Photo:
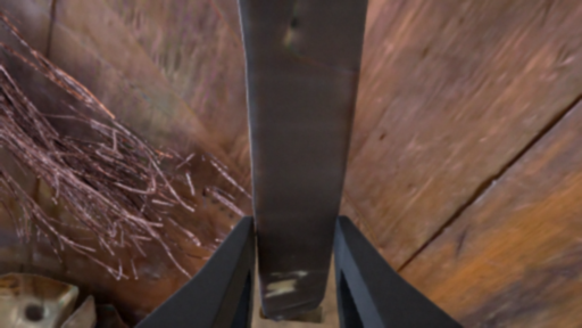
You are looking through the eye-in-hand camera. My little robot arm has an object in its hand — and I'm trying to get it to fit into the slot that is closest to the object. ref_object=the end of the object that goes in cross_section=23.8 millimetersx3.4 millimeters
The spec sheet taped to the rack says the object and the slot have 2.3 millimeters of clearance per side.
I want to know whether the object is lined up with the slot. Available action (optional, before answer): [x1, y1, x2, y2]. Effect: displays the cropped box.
[130, 38, 420, 328]
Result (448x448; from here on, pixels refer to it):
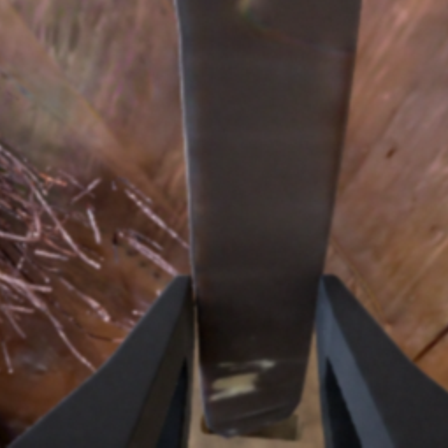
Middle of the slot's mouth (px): (252, 424)
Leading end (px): (251, 427)
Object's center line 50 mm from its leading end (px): (256, 297)
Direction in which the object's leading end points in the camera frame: [-0.01, 0.74, 0.67]
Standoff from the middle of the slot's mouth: 18.7 mm
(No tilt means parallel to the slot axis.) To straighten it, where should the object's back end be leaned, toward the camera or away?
It should be leaned away from the camera.
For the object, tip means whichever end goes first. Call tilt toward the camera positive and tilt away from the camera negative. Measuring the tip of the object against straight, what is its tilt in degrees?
-6°
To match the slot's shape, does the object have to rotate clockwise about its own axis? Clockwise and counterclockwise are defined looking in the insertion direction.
Yes
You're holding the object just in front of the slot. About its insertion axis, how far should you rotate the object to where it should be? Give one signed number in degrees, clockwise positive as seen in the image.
+21°
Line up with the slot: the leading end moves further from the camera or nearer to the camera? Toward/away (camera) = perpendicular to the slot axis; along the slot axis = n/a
Further
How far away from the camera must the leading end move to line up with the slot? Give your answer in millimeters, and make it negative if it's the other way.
12.9
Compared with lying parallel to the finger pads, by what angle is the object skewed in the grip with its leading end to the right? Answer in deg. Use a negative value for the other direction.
-1
